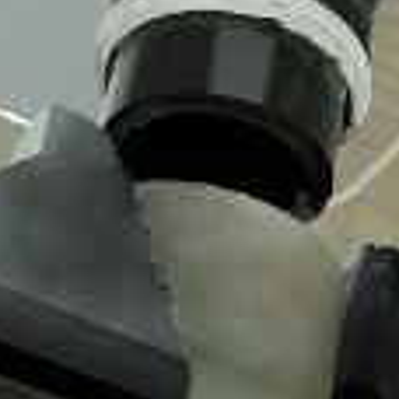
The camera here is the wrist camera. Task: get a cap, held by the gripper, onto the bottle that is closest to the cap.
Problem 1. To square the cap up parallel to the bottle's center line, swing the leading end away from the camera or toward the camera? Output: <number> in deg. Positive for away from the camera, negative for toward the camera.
0

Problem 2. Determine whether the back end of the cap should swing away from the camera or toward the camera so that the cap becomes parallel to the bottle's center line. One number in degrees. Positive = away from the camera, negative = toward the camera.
0

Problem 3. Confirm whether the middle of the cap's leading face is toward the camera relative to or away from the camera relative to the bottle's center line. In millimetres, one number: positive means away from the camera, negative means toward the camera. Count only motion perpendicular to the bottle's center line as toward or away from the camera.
2.9

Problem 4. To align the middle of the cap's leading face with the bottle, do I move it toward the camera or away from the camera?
Toward
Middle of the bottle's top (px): [212, 174]
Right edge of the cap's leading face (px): [345, 303]
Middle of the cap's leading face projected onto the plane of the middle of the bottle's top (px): [210, 192]
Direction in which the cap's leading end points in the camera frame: [0.16, -0.68, 0.72]
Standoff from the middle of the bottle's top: 9.6 mm
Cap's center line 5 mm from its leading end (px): [186, 316]
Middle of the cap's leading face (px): [195, 272]
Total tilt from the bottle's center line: 1 degree
